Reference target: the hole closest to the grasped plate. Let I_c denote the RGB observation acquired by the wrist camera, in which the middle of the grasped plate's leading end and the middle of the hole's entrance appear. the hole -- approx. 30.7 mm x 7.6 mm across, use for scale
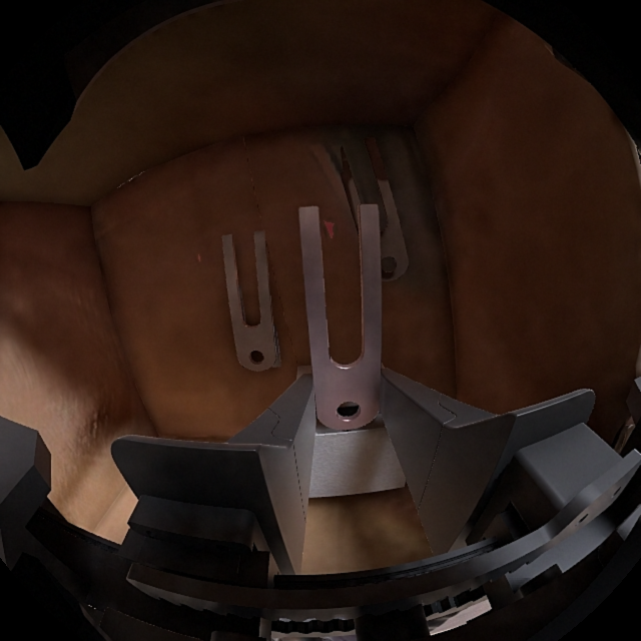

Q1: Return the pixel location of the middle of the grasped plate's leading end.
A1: (348, 427)

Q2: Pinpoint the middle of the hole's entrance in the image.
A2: (343, 411)

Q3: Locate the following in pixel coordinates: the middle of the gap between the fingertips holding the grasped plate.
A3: (340, 383)

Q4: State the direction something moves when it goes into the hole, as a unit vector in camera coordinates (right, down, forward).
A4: [0.08, 0.96, 0.28]

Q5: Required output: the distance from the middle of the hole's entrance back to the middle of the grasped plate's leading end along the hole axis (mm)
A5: 0.9 mm

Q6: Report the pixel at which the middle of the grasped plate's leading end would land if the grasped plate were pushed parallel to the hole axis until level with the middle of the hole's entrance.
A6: (348, 429)

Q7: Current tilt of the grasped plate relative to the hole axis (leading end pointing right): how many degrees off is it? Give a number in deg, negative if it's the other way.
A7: -1

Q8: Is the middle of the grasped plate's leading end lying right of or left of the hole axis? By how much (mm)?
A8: Right, 1.9 mm

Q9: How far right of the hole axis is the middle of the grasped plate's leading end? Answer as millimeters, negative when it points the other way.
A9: 1.9

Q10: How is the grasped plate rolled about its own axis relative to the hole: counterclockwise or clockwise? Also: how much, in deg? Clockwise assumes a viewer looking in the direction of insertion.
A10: Counterclockwise, 1°

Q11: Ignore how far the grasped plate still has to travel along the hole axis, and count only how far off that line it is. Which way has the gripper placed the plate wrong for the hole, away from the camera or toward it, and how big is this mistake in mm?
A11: Toward the camera, 13.4 mm.

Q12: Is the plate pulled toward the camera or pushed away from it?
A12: pulled
